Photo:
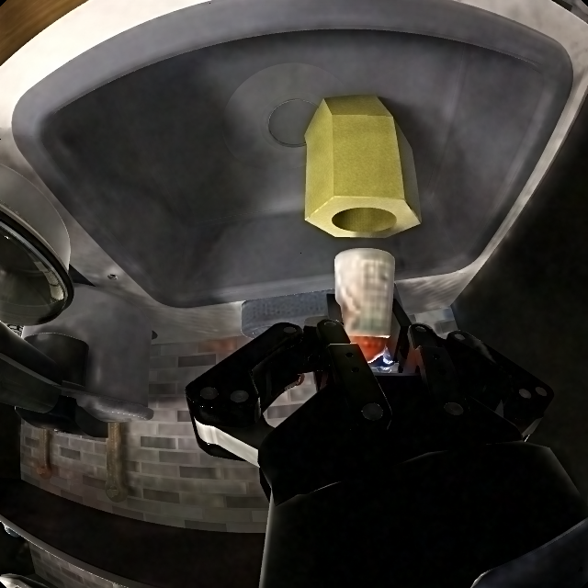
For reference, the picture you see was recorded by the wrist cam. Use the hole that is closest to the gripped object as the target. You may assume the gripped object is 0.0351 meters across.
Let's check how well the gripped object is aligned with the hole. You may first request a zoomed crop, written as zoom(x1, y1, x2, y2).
zoom(290, 190, 480, 380)
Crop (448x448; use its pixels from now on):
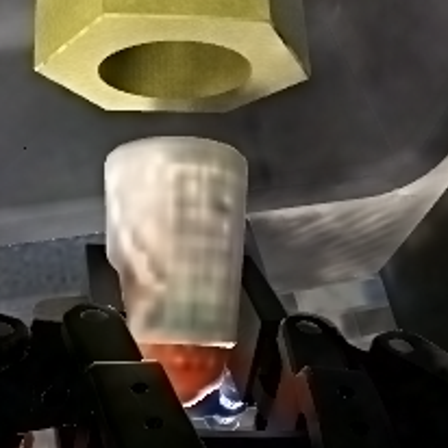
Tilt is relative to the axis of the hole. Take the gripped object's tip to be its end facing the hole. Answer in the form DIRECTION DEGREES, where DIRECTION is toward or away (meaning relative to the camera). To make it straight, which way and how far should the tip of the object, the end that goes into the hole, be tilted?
toward 3
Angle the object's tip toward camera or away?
toward
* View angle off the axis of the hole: 68 degrees
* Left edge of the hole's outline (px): (98, 74)
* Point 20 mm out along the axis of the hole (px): (176, 153)
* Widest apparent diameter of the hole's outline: 154 px
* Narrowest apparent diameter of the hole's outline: 58 px
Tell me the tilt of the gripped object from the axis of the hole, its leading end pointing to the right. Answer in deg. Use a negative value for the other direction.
1
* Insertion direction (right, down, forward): [0.04, -0.99, 0.12]
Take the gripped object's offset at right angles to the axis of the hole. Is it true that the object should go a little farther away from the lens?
No
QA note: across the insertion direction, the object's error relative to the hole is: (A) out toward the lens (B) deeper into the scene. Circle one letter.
B
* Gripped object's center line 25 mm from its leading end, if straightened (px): (176, 258)
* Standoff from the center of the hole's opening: 17.9 mm
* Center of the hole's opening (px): (175, 72)
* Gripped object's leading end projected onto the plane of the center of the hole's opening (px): (175, 88)
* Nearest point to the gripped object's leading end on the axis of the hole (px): (176, 144)
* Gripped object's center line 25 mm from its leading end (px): (174, 257)
